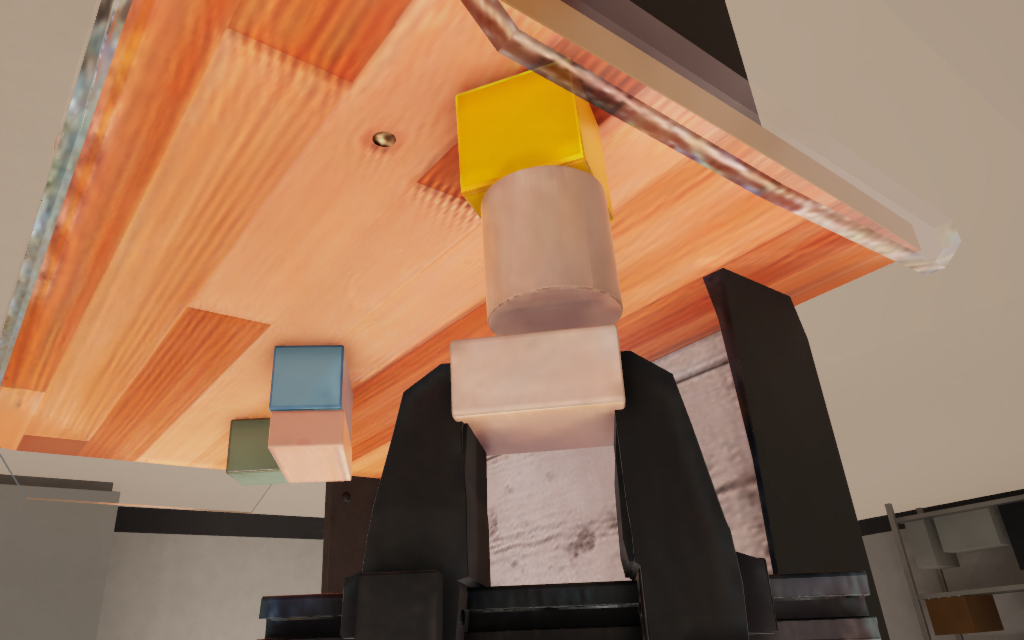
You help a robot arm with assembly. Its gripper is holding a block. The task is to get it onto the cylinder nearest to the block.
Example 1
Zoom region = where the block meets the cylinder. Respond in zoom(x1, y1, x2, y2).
zoom(370, 240, 660, 530)
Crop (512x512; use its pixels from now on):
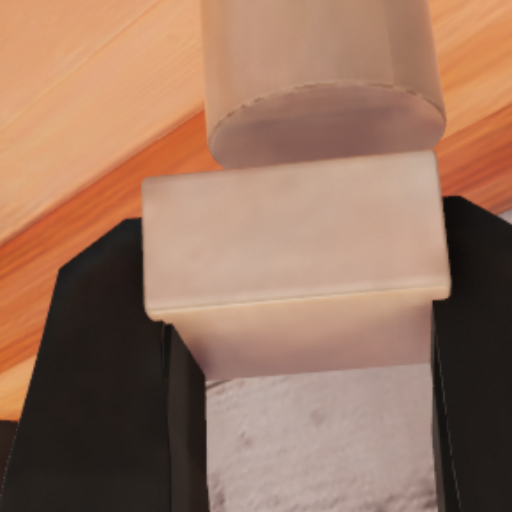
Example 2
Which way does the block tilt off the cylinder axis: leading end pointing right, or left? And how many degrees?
Right, 1 degree
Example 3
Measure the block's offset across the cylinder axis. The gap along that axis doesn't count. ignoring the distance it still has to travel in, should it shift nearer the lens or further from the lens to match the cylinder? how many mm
further from the lens, 9 mm
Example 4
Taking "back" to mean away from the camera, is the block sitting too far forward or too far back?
too far forward
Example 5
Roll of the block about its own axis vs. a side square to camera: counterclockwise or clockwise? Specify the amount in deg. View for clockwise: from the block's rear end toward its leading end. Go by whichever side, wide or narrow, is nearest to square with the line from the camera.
Counterclockwise, 4 degrees
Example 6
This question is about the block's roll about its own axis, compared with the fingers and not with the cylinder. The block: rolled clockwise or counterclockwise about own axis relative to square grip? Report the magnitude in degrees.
Counterclockwise, 1 degree
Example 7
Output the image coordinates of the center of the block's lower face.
(299, 211)
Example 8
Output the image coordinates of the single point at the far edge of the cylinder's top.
(330, 188)
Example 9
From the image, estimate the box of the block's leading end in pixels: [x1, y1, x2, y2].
[138, 143, 436, 266]
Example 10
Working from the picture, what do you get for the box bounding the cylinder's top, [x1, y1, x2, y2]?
[208, 84, 448, 188]
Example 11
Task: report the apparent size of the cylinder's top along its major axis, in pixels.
240 px
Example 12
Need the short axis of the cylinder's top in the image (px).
102 px
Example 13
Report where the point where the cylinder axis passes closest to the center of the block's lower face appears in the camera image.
(337, 237)
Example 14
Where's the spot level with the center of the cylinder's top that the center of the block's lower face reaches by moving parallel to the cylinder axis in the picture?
(290, 111)
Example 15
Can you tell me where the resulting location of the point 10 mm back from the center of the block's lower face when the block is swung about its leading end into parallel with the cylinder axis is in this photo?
(308, 298)
